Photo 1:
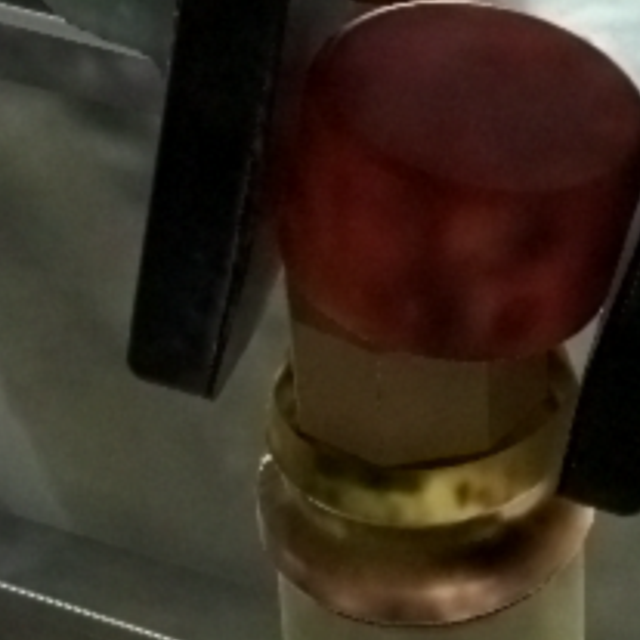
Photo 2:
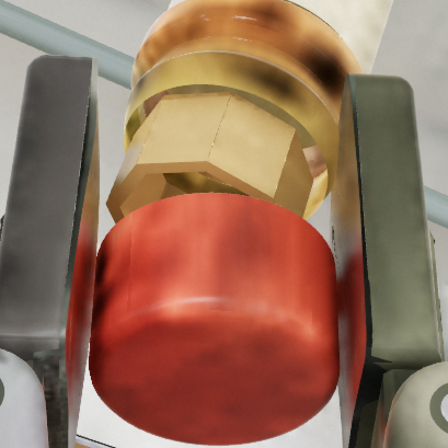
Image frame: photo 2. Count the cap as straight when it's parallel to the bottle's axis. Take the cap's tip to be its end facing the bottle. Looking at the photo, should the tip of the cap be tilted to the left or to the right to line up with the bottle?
To the right.
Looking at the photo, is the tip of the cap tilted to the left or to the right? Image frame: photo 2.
To the left.
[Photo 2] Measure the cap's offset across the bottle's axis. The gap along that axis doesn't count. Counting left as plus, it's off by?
-3.0 mm
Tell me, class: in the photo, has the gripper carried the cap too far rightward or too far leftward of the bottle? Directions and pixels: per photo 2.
It has carried it too far rightward.
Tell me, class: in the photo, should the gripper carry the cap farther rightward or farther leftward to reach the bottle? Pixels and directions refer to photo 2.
It should carry it farther leftward.
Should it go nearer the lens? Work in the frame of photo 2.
Yes
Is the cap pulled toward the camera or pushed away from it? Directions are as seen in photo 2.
pushed
